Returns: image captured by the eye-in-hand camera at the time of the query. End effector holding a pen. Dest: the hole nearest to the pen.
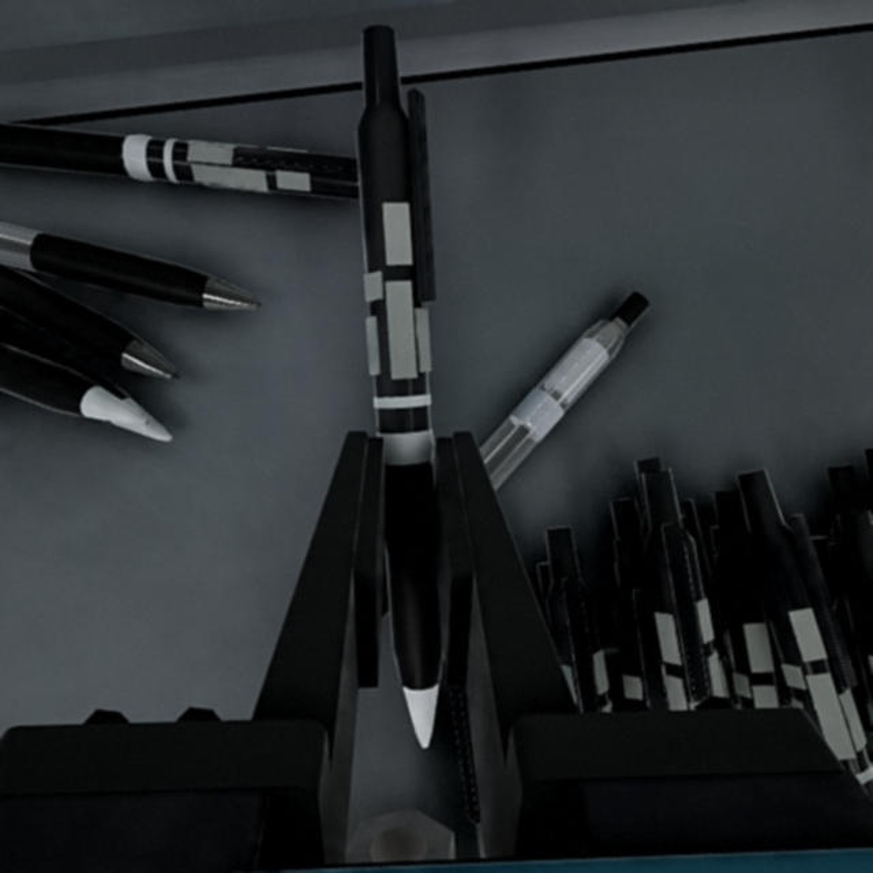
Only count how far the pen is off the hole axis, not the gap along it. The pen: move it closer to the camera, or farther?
Closer
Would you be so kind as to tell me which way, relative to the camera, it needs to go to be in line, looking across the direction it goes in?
Toward the camera
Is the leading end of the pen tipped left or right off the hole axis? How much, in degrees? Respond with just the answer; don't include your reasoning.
right, 0.5°
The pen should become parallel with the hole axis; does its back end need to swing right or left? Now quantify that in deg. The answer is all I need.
right, 0.5°
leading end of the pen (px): (424, 745)
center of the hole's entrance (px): (398, 848)
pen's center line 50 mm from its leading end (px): (410, 518)
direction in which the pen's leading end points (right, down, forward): [0.06, 0.99, 0.12]
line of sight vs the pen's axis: 56.2°
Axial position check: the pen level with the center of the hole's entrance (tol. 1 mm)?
no
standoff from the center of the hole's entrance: 17.2 mm
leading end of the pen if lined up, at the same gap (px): (393, 770)
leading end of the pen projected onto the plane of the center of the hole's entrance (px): (429, 819)
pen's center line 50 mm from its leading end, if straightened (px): (412, 517)
